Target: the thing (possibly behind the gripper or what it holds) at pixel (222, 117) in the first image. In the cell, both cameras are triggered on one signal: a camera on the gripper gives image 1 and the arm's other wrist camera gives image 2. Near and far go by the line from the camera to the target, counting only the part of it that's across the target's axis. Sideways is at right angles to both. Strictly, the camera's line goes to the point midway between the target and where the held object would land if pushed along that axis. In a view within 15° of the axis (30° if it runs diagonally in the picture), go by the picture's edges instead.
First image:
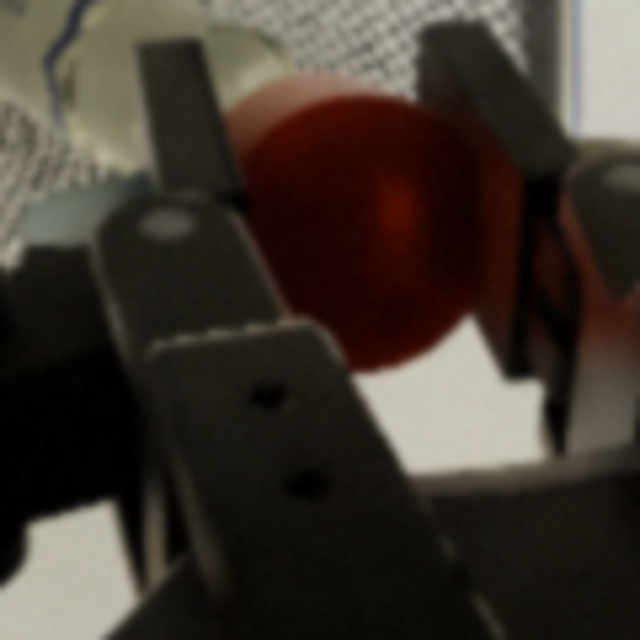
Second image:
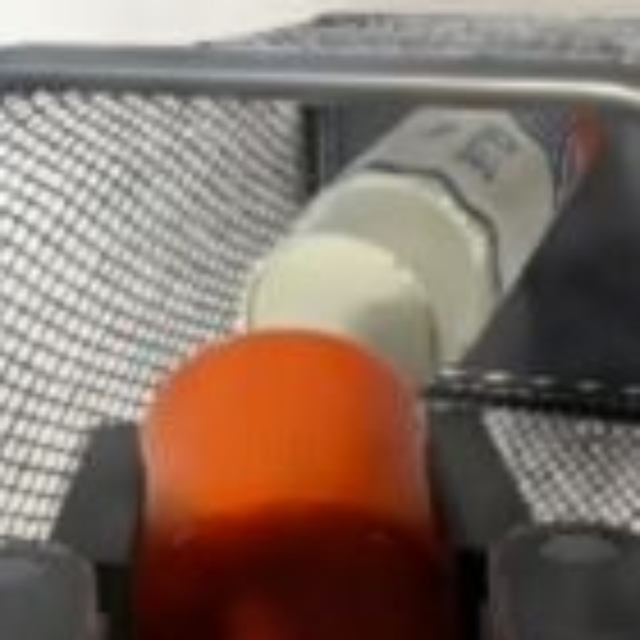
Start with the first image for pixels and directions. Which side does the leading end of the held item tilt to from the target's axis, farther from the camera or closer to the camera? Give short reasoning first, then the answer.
Leading end at (316,197)
20 mm back along its center line: (353,230)
If it were straight, that would be at (424,256)
The difference has a component of 63.1 px closer to the camera
At about 7.99 px/mm, that's 63.1 / 7.99 = 7.9 mm
Its rear end leans asin(7.9 / 20) = 23° that way, so its leading end points farther from the camera
Answer: farther
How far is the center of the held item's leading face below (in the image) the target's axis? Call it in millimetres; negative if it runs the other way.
3.0
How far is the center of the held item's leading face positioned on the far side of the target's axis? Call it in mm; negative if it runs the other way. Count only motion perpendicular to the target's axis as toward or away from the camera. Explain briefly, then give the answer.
The first image: leading end at (316,197), target at (222,117)
The second image: leading end at (283,449), target at (336,334)
Let g be the gap along the axis, d the offset away from the first image's camera, and s the offset downward in the first image
s ≈ 3.0 mm
In the first image it looks 12.9 mm out along the axis: 0.54 g + 0.84 d - 0.01 s = 12.9
In the second image it looks 3.3 mm across the axis (right is positive): -1.0 d - 0.07 s = 3.3
Solving: g = 29.4 mm, d = -3.5 mm
Answer: -3.5
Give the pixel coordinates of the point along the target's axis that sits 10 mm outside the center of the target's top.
(262,138)
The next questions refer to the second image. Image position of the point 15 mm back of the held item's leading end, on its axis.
(288,558)
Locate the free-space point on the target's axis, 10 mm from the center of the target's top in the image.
(306,368)
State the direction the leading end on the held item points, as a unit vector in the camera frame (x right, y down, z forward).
[0.00, -0.44, 0.90]
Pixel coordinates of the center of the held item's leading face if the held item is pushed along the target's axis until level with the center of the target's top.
(375,334)
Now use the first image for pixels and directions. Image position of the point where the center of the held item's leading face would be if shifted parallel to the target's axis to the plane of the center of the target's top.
(190,127)
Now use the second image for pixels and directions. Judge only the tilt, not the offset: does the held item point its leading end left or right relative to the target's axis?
left
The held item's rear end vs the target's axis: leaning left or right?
right
